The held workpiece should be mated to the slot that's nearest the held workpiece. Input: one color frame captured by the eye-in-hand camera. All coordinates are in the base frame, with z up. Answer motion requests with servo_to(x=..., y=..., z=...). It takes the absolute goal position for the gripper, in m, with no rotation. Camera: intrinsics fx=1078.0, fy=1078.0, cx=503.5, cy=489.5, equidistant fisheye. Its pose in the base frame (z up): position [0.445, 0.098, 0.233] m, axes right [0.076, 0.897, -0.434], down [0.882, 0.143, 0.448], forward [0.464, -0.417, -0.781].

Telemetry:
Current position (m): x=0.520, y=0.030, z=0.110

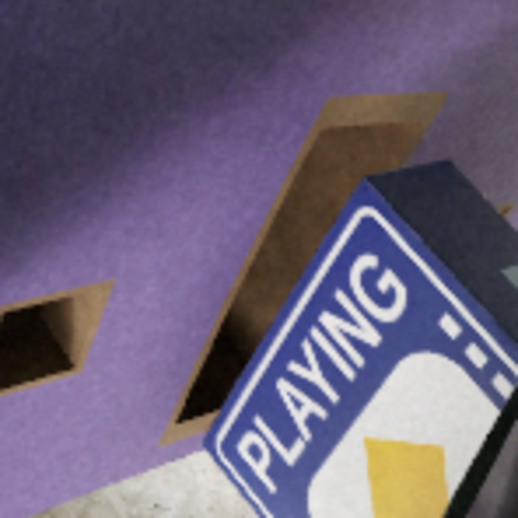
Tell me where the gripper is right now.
x=0.520, y=0.030, z=0.110
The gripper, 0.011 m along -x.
servo_to(x=0.509, y=0.030, z=0.110)
